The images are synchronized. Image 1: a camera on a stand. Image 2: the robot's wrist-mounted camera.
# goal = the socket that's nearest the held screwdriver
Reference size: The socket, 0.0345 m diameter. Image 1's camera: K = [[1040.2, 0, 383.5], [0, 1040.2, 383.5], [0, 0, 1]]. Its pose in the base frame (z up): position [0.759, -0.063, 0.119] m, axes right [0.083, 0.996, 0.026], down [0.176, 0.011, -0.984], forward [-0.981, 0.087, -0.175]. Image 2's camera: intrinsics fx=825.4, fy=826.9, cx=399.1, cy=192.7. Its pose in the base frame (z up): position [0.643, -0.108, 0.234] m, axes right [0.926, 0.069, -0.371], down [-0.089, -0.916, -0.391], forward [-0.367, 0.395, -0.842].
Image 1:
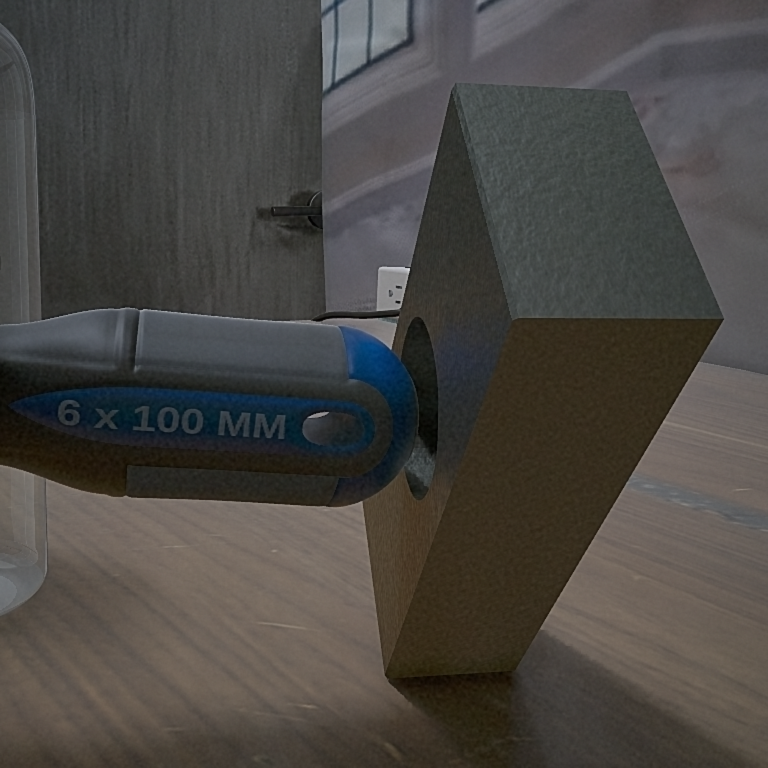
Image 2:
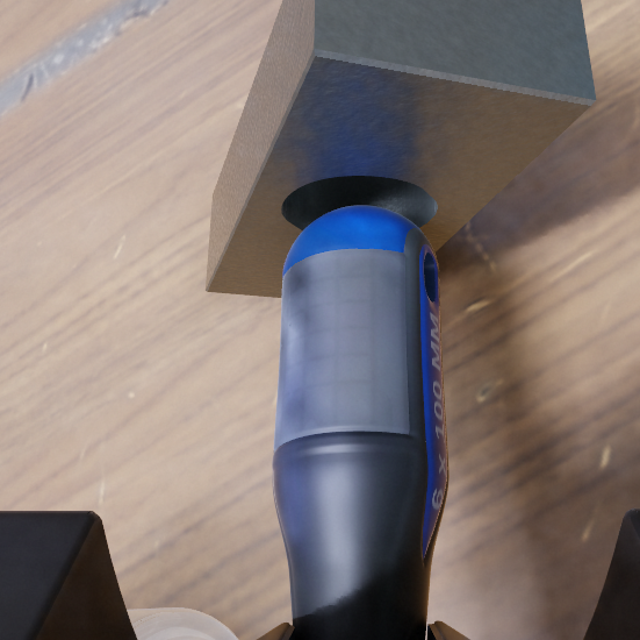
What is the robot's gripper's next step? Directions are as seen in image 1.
Swing the held screwdriver's tail end 4° down in the image and 3° away from the camera, pivoting on its leading end. Shift the held screwdriver 2 mm up in the image and 1 mm towards the camera. Then slide it straight in.
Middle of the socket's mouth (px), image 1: (416,408)
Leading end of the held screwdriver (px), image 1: (412,421)
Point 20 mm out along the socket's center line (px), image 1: (312,409)
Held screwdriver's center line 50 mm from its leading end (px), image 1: (145,404)
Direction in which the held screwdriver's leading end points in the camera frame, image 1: [0.97, 0.07, 0.23]
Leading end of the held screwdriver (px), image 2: (360,218)
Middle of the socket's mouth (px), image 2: (359,210)
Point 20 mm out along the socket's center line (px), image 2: (360,296)
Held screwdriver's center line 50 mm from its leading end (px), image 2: (361,442)
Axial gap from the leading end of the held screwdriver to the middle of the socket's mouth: 1 mm
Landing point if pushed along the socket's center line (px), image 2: (360,215)
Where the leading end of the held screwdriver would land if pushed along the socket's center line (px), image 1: (415,421)
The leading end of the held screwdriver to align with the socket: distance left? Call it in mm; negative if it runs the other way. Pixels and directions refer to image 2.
0
